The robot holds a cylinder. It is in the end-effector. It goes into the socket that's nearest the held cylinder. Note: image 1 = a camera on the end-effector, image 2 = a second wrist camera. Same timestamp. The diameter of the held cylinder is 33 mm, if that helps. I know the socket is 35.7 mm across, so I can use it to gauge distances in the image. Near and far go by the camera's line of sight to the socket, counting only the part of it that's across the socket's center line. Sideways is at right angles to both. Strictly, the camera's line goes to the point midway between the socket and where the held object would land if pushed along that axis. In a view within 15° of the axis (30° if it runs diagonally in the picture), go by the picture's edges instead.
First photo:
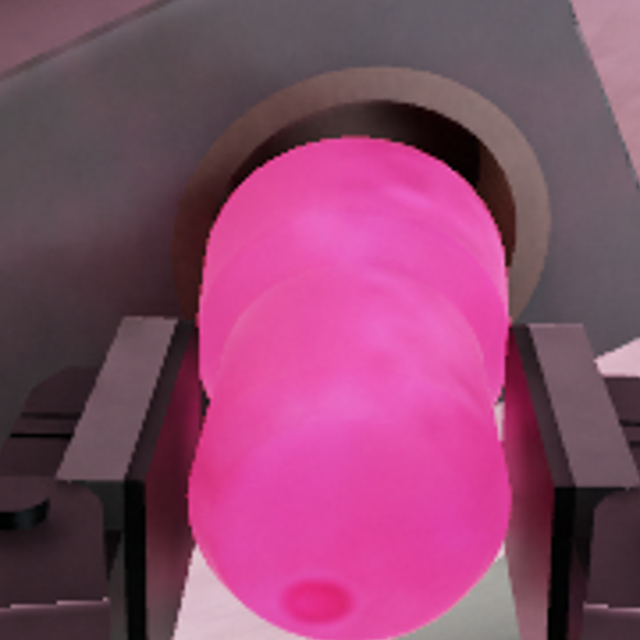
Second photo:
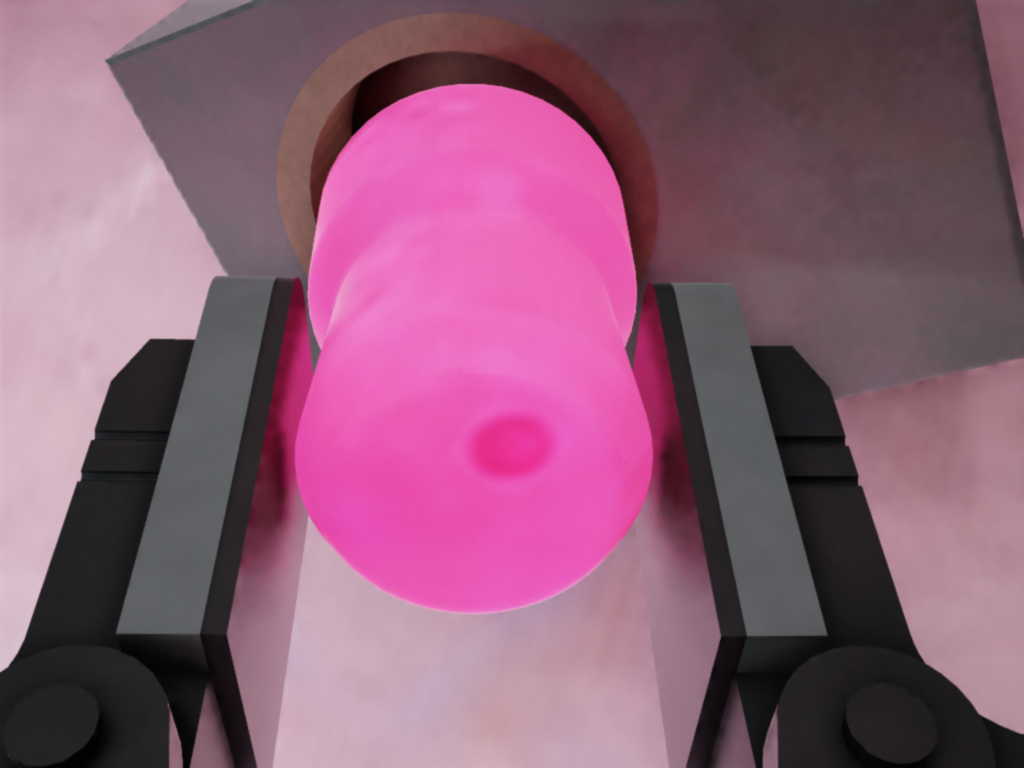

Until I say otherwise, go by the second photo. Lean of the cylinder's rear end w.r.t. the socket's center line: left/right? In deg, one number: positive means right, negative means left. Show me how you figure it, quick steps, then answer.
Leading end at (472, 223)
30 mm back along its center line: (473, 373)
If it were straight, that would be at (409, 368)
The difference has a component of 60.7 px right
At about 11.27 px/mm, that's 60.7 / 11.27 = 5.4 mm
Its rear end leans asin(5.4 / 30) = 10° that way, so its leading end points left
=> 10
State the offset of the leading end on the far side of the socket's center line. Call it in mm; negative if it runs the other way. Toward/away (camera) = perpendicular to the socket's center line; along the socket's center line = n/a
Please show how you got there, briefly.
The second photo: leading end at (472, 223), socket at (463, 207)
The first photo: leading end at (355, 265), socket at (364, 245)
Let g be the gap along the axis, d the offset away from the second photo's camera, and s the offset to the right in the second photo
s ≈ 1.6 mm
In the second photo it looks 1.1 mm out along the axis: 0.46 g + 0.89 d - 0.01 s = 1.1
In the first photo it looks 1.7 mm out along the axis: 0.5 g - 0.65 d - 0.57 s = 1.7
Solving: g = 4.1 mm, d = -0.9 mm
=> -0.9
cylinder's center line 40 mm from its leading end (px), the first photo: (350, 480)
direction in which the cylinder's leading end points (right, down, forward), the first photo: [-0.01, -0.42, 0.91]
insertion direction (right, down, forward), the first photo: [-0.20, -0.41, 0.89]
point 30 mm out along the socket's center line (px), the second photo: (400, 344)
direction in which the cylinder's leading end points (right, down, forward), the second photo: [-0.03, -0.56, 0.83]
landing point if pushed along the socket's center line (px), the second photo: (479, 207)
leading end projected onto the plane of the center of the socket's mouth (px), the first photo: (349, 247)
